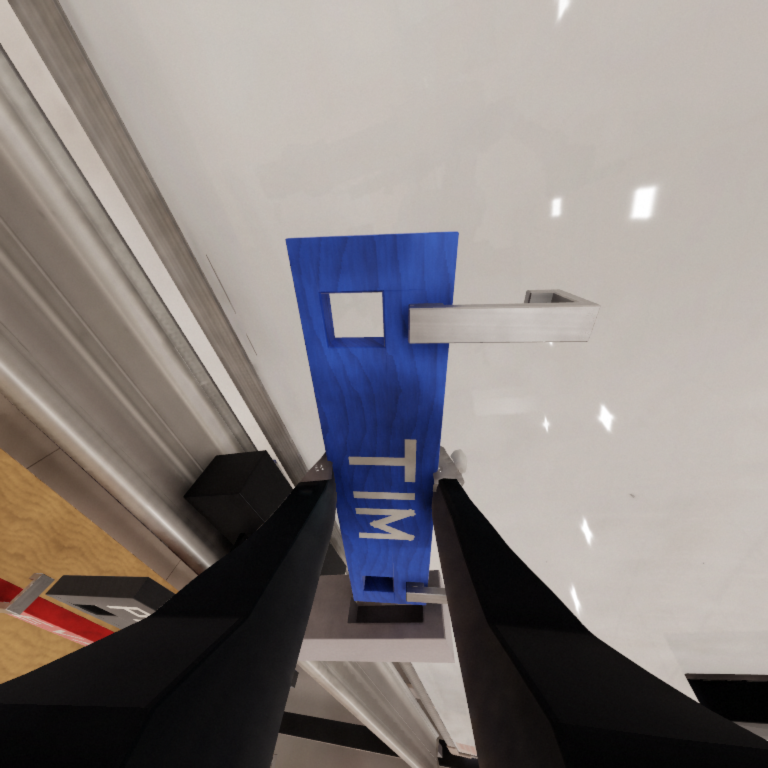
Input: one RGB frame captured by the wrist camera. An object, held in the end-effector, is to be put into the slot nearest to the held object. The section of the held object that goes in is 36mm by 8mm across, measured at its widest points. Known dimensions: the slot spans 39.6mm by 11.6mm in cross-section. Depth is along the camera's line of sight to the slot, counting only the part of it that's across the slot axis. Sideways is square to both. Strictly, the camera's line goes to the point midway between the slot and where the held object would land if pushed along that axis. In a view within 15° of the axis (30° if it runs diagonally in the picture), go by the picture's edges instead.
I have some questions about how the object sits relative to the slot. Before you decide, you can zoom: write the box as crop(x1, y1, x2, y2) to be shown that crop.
crop(160, 350, 480, 670)
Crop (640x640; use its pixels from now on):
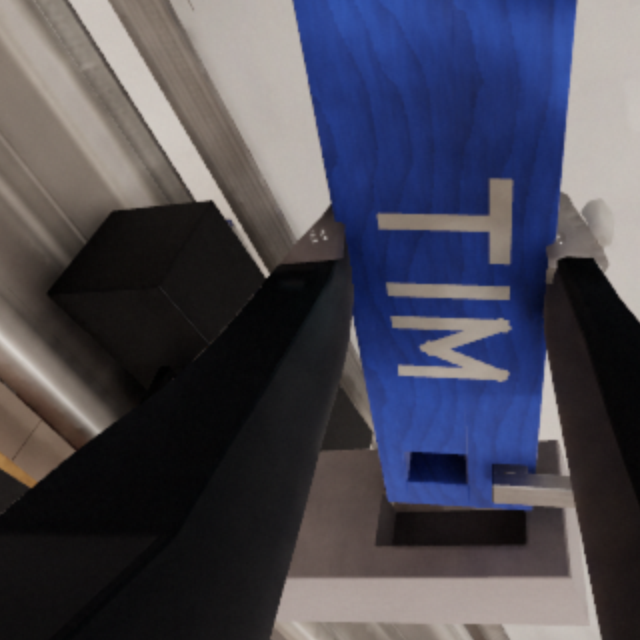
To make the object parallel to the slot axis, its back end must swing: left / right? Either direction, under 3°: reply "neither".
left
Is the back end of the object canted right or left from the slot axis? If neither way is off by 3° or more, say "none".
right
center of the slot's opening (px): [450, 517]
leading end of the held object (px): [460, 487]
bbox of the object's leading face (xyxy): [387, 465, 532, 511]
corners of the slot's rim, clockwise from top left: [382, 492], [524, 488], [527, 544], [374, 546]
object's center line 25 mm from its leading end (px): [457, 435]
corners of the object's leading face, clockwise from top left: [392, 465], [530, 473], [532, 511], [387, 502]
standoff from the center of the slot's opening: 9.3 mm
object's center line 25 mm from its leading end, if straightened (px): [434, 441]
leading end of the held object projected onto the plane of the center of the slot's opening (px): [468, 502]
